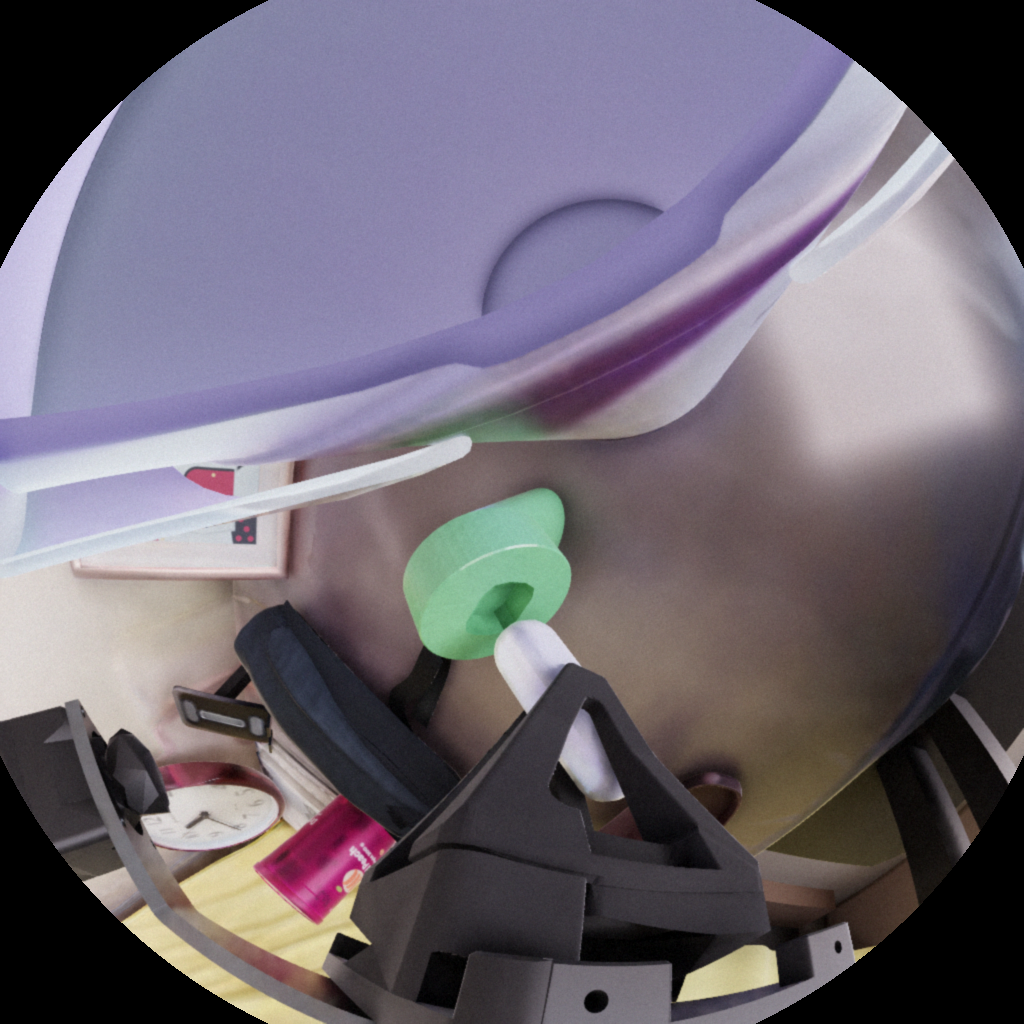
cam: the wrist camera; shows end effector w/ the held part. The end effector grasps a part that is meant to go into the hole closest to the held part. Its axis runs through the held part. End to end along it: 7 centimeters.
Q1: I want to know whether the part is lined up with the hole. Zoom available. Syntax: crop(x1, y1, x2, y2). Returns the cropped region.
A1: crop(360, 540, 670, 850)
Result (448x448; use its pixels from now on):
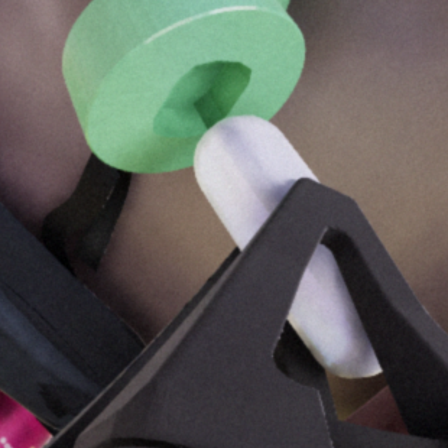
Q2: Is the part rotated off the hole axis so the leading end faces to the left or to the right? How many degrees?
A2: 3.6° left
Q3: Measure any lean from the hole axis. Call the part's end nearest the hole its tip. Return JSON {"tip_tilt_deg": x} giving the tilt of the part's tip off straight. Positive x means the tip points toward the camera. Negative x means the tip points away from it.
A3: {"tip_tilt_deg": 4.0}
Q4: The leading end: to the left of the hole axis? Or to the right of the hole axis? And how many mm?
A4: 0.2 mm right
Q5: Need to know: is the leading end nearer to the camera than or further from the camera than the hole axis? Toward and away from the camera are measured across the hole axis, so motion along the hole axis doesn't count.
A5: Further
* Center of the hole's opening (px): (202, 101)
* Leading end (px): (219, 129)
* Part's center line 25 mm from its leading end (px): (274, 208)
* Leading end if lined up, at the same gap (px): (216, 125)
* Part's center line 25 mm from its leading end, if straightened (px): (267, 209)
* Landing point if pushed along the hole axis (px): (205, 105)
